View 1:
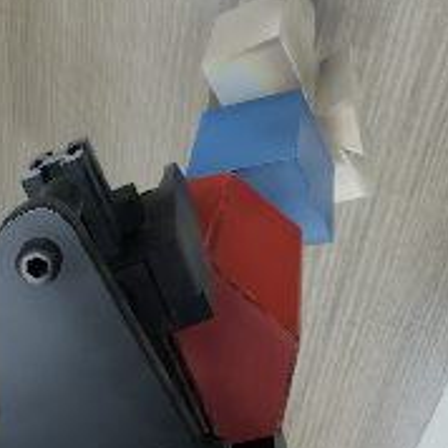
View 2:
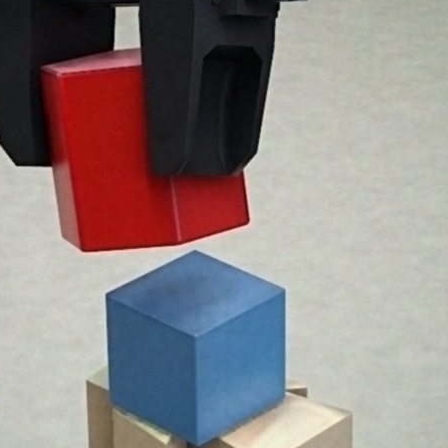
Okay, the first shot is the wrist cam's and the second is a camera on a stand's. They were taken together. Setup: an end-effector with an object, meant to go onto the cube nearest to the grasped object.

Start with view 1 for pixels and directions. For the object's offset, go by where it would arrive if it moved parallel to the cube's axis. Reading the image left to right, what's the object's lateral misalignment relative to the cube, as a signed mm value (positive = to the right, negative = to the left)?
-9.2 mm
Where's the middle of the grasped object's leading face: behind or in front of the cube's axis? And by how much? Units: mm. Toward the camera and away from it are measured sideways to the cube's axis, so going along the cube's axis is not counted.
0.4 mm in front
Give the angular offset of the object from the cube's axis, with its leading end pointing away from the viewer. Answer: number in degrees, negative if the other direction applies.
18
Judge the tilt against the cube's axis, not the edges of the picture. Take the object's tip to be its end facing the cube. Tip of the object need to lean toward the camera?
Yes
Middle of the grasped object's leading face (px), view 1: (214, 253)
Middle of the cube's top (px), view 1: (258, 211)
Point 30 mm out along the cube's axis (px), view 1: (245, 308)
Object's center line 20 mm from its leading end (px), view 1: (201, 301)
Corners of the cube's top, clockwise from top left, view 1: (181, 179), (296, 156), (335, 243), (225, 260)
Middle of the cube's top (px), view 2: (195, 290)
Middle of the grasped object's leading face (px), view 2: (155, 231)
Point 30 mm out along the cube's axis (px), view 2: (192, 174)
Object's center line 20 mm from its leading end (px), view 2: (143, 146)
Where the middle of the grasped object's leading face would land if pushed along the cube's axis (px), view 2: (157, 296)
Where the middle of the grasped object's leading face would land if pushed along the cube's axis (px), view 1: (223, 203)
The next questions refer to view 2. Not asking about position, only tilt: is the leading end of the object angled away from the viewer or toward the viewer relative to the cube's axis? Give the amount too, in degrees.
17° toward
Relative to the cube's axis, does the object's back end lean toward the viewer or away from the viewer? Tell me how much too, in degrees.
17° away
